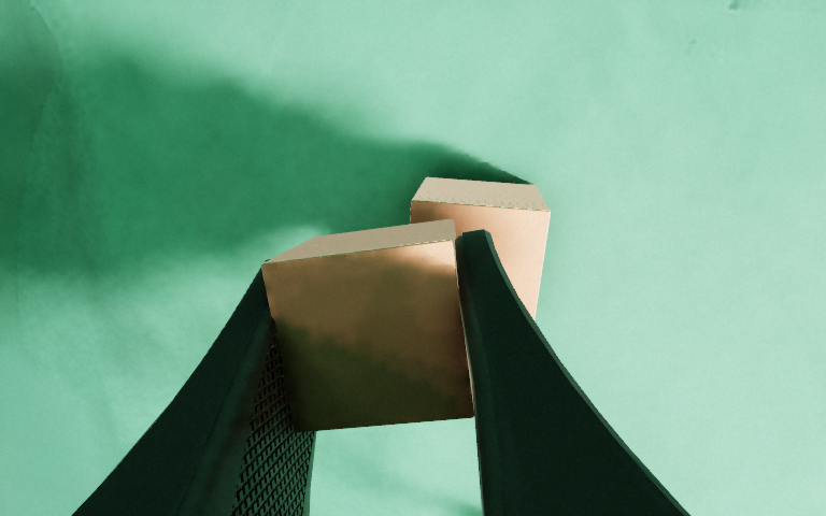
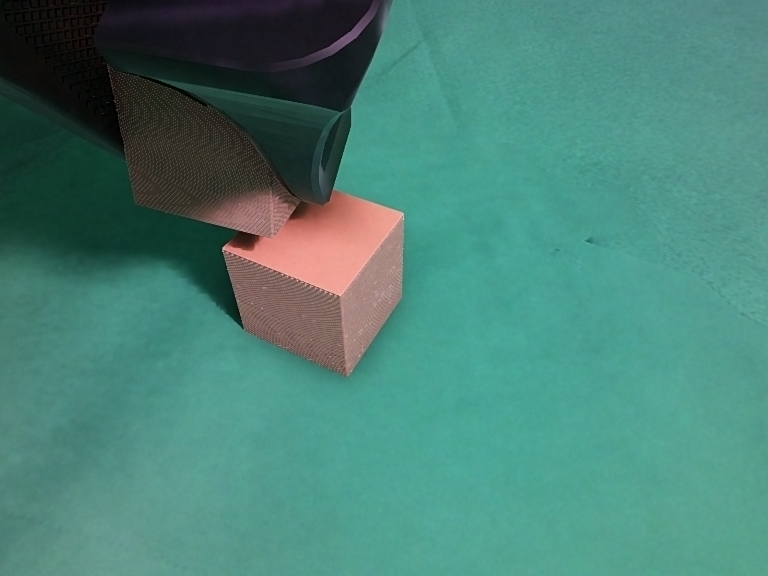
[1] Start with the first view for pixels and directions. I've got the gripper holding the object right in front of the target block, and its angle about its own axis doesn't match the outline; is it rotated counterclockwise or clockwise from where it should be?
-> It's rotated 12° counterclockwise from where it should be.
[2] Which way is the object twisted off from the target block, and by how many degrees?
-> Counterclockwise, 12°
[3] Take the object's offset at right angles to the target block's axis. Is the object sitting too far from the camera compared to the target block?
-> Yes
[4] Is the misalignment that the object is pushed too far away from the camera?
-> Yes
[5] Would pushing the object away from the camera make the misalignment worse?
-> Yes
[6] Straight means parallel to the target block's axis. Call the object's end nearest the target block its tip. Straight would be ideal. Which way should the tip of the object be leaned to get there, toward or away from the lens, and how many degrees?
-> Toward the lens, 9°
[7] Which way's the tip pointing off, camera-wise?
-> Away from the camera.
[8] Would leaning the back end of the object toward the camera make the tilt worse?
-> Yes
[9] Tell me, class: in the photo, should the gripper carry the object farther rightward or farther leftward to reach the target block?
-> It should carry it farther rightward.
